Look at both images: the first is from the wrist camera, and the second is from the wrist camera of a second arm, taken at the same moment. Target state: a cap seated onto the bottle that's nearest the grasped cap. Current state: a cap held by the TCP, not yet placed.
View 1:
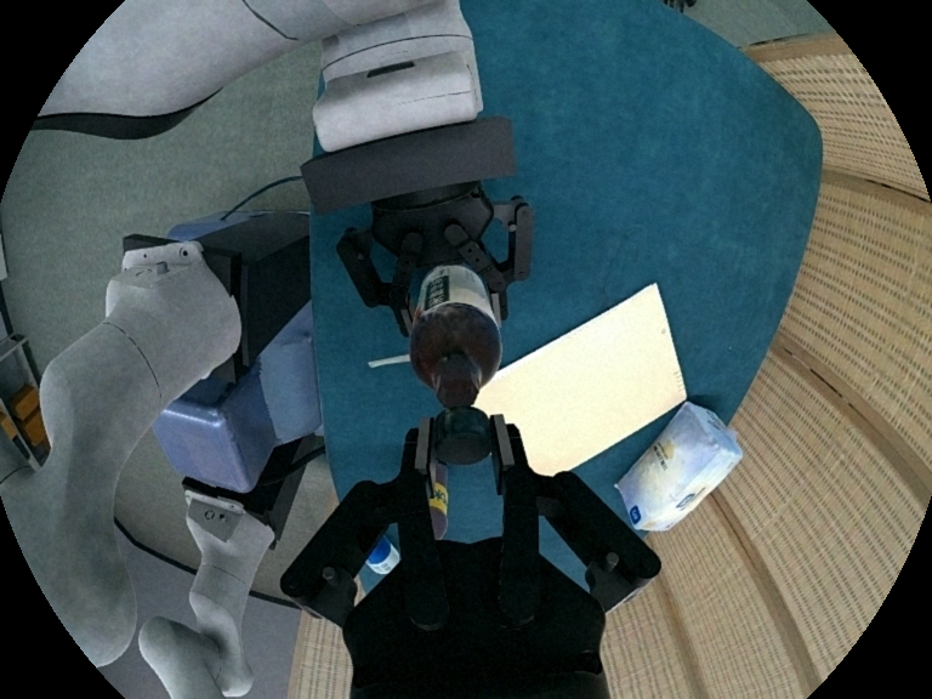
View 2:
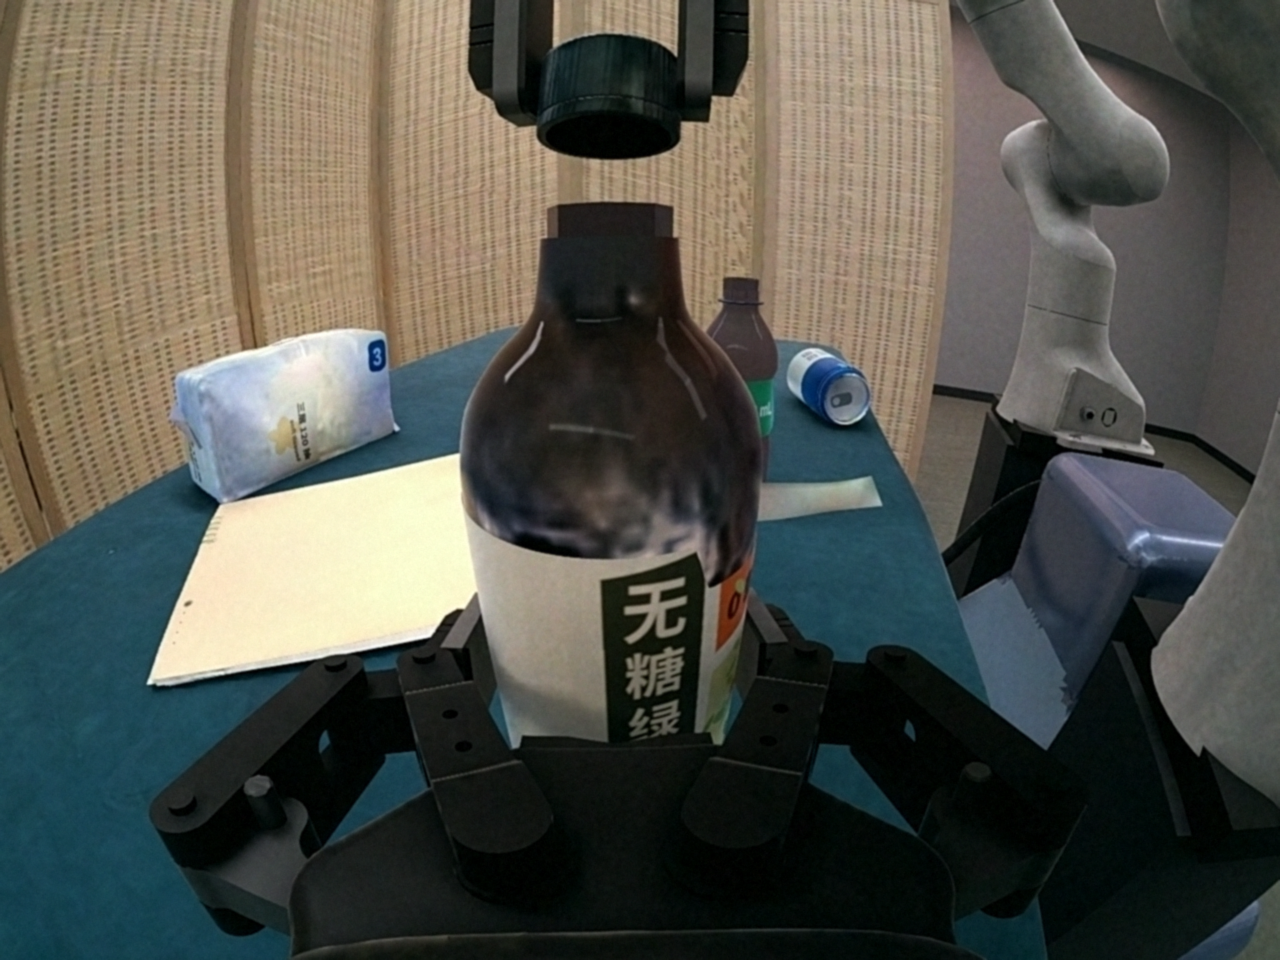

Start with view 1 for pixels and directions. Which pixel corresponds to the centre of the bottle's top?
(457, 394)
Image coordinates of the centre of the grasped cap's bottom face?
(461, 423)
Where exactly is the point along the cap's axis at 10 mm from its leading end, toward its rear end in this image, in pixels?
(462, 437)
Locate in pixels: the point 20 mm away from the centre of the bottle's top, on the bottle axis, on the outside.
(458, 417)
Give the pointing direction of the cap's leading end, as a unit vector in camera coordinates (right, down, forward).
[-0.06, -0.63, 0.77]
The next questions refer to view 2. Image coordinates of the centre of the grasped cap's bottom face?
(608, 138)
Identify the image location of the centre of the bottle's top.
(610, 205)
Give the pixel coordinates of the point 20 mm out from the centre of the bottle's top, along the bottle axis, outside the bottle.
(611, 108)
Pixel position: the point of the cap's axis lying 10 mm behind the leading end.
(609, 97)
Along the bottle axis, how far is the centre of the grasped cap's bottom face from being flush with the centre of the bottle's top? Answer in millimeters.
15 mm
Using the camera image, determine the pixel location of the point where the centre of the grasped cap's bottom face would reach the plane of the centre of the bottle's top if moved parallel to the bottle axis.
(607, 208)
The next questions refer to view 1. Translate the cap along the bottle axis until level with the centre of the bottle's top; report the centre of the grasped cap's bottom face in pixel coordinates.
(460, 405)
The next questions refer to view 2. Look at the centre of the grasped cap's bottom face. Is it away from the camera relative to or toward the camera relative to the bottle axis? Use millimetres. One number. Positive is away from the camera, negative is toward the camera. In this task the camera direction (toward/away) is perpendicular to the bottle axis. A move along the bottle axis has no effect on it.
8
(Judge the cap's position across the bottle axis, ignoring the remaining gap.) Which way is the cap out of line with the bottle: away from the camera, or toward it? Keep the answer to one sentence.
It is out of line away from the camera.
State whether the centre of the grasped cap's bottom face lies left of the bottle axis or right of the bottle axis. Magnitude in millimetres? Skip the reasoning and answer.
1 mm left
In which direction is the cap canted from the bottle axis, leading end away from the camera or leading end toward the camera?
Toward
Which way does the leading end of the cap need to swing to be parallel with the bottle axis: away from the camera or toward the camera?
Away
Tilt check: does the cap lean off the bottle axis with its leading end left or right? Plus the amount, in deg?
1° left
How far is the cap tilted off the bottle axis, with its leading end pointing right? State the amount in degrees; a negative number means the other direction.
-1
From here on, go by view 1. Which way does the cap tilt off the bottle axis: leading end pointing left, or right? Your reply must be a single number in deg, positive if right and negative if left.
0
